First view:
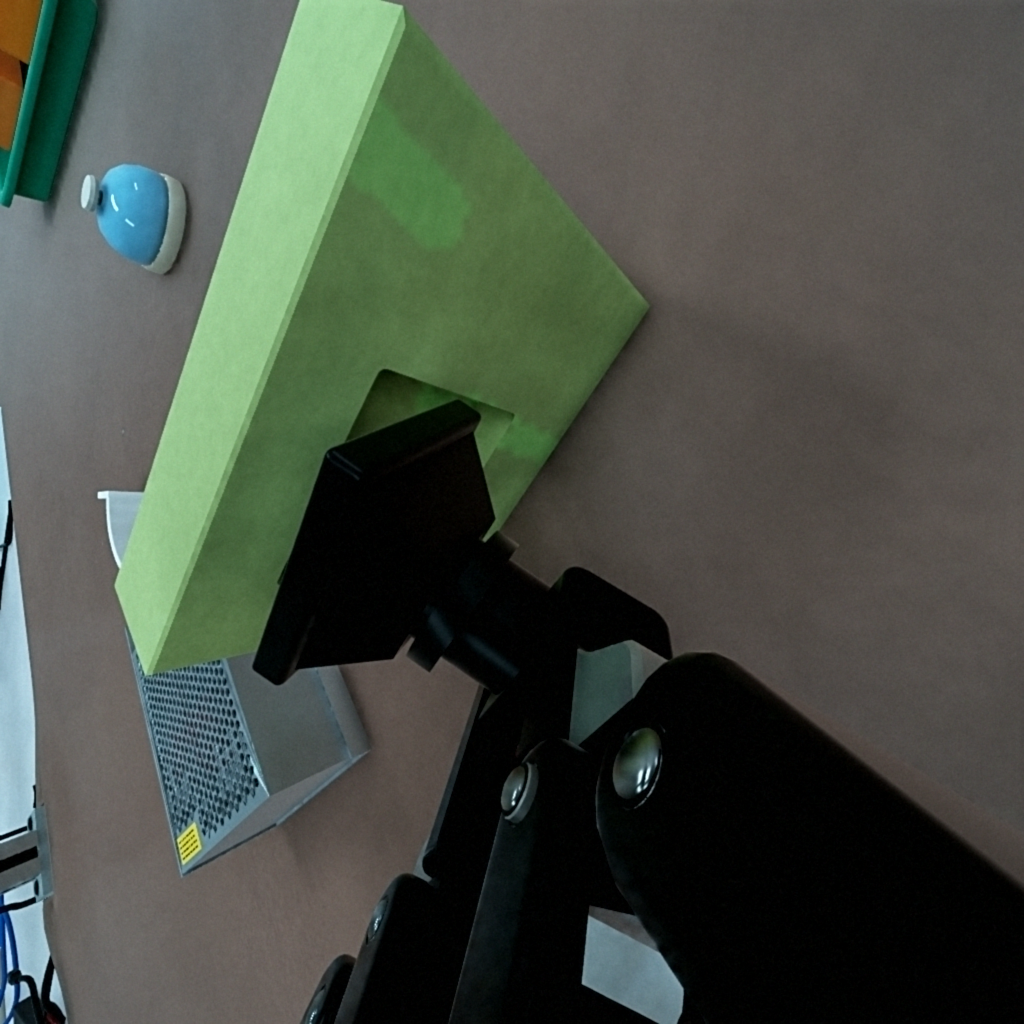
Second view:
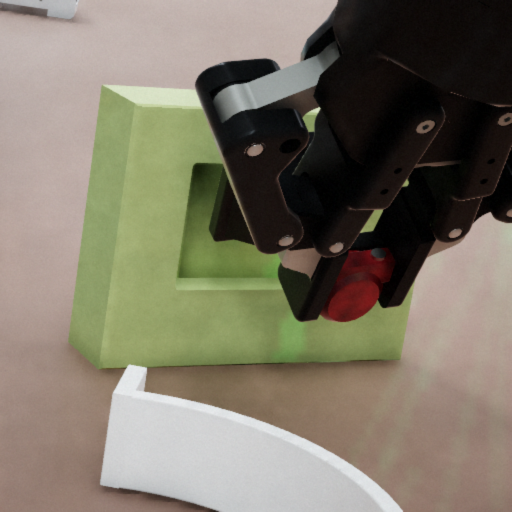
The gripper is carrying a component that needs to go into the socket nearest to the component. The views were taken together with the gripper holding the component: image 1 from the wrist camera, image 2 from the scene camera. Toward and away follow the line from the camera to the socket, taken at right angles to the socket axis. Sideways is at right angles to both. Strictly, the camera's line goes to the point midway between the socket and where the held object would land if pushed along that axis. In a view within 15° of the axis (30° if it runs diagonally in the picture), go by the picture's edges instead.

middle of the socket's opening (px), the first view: (405, 493)
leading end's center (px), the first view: (357, 525)
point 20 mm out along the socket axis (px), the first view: (451, 547)
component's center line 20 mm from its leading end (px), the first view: (441, 585)
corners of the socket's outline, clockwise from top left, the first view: (380, 366), (516, 414), (419, 569), (274, 586)
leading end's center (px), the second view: (287, 176)
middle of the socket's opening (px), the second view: (256, 228)
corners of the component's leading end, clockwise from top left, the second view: (227, 138), (370, 123), (343, 212), (206, 229)
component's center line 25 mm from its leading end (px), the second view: (316, 227)
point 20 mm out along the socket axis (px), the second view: (284, 245)
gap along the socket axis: 13 mm
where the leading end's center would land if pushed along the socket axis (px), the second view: (268, 166)
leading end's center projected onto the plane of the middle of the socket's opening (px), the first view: (326, 483)
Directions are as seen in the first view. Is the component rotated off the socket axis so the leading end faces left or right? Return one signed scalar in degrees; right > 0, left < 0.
-15
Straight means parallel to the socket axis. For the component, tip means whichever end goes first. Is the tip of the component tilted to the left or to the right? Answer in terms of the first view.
The tip is tilted to the left.
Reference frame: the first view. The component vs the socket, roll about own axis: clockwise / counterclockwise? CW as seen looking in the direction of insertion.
counterclockwise
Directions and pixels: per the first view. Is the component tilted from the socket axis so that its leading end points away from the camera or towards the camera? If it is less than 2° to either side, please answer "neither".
towards
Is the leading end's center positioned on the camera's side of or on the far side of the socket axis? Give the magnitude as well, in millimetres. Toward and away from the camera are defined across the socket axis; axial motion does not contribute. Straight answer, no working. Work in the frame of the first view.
18 mm to the camera's side
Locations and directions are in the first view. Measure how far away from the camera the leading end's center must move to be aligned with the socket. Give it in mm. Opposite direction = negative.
18
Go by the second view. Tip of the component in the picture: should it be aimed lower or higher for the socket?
lower
